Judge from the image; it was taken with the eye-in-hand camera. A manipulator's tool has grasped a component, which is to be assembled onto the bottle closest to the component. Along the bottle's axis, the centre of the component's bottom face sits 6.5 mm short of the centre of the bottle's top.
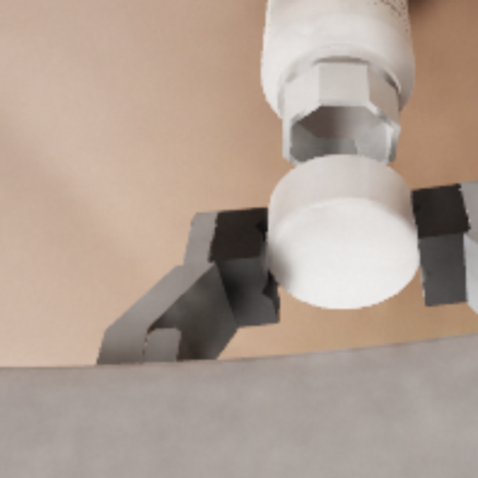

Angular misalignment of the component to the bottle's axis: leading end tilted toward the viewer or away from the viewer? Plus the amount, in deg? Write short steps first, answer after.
If it were straight, the component would be seen about 51° from end-on
It's seen about 42° from end-on
Its tail end leans 51 - 42 = 9° toward the viewer, so its leading end points away from the viewer
Answer: Away, 9°
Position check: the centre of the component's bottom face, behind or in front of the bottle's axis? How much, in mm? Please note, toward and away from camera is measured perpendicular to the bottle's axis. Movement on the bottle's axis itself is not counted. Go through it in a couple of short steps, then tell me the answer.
Leading end at [342, 211], bottle at [340, 142]
Gap along the axis ≈ 6.5 mm
Pushed straight on, it lands at [341, 186]
Its miss has a component of 44.1 px away from the viewer
Scale that way ≈ 3.31 px/mm
Offset = 44.1 / 3.31 = 13.3 mm
Answer: Behind, 13.3 mm
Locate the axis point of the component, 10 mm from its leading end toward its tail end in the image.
[343, 245]
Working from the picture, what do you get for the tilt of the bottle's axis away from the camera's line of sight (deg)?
46°
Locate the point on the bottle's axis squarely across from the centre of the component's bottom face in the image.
[341, 167]
